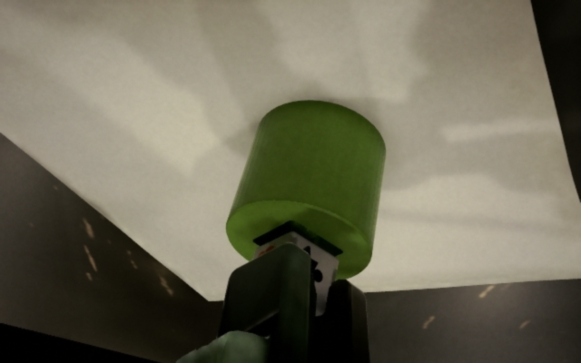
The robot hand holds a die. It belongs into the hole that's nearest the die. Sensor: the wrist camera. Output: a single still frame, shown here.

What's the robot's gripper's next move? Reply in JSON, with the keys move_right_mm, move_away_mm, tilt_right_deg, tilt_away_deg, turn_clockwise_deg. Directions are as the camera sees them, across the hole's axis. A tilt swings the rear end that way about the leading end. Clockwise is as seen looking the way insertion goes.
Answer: {"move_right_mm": -0.4, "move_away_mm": 0.1, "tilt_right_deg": 1, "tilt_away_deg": -1, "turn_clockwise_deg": 0}
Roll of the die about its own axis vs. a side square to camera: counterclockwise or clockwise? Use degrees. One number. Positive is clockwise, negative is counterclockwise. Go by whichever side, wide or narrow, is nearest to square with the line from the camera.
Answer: +32.6
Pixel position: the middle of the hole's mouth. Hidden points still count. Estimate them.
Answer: x=297, y=246
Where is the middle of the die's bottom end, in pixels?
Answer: x=297, y=252
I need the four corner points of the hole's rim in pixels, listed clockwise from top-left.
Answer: x=250, y=240, x=292, y=219, x=345, y=252, x=301, y=270
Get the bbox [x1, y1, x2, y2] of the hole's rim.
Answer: [250, 219, 345, 270]
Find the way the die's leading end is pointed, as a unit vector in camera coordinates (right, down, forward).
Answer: [0.21, -0.79, 0.58]
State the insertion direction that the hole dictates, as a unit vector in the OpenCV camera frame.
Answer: [0.21, -0.78, 0.59]
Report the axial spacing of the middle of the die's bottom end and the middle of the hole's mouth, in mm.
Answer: 1.8
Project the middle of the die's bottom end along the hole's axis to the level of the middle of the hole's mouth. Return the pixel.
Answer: x=298, y=246
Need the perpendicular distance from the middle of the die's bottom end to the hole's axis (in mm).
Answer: 0.4
